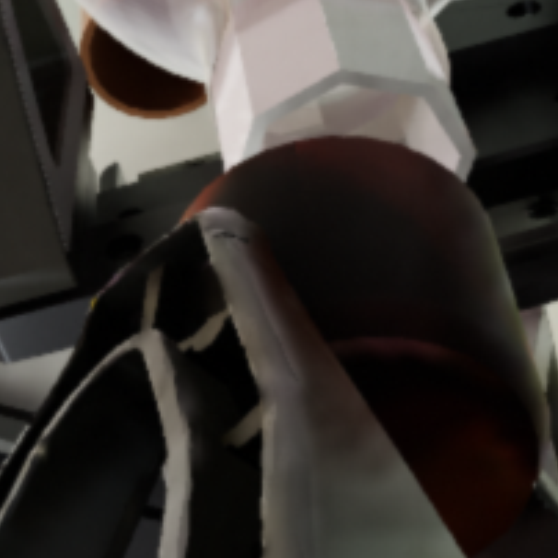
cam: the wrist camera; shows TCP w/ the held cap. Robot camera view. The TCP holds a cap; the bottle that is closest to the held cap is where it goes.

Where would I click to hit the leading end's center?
[332, 282]

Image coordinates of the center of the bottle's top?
[354, 175]

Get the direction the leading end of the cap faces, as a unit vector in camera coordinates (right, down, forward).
[-0.15, -0.50, 0.85]

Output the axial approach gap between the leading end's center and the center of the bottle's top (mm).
14.6 mm

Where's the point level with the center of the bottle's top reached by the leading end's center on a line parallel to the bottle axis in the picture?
[307, 180]

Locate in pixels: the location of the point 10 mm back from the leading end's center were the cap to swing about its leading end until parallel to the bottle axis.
[352, 363]

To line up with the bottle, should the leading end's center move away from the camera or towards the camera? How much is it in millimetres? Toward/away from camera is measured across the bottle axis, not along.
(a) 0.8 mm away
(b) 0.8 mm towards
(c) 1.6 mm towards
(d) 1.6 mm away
a

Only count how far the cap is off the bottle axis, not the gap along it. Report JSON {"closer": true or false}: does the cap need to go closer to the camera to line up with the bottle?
{"closer": false}

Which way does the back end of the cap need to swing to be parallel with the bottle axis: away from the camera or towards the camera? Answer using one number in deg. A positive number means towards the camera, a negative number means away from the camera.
-4

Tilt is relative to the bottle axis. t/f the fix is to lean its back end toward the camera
false

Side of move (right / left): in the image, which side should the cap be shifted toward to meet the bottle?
Right

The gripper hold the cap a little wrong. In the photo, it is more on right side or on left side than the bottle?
Left side
